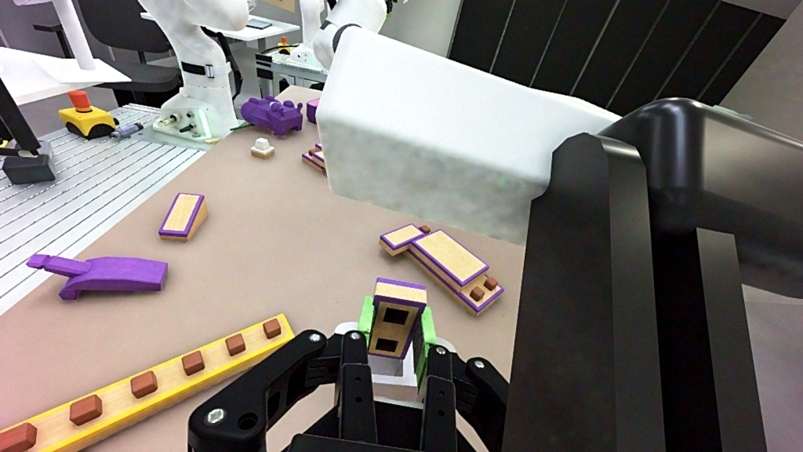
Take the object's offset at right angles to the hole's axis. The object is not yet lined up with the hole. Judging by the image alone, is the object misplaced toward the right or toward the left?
Toward the left

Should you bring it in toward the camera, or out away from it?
Out away from it

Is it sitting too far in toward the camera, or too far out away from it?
Too far in toward the camera

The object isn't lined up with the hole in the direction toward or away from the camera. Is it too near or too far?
Too near

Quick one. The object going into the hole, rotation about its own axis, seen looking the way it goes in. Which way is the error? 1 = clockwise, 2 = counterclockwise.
1

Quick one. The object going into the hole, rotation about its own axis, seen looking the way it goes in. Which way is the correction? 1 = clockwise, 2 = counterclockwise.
2

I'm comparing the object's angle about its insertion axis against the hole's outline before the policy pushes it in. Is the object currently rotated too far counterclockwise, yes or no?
No.
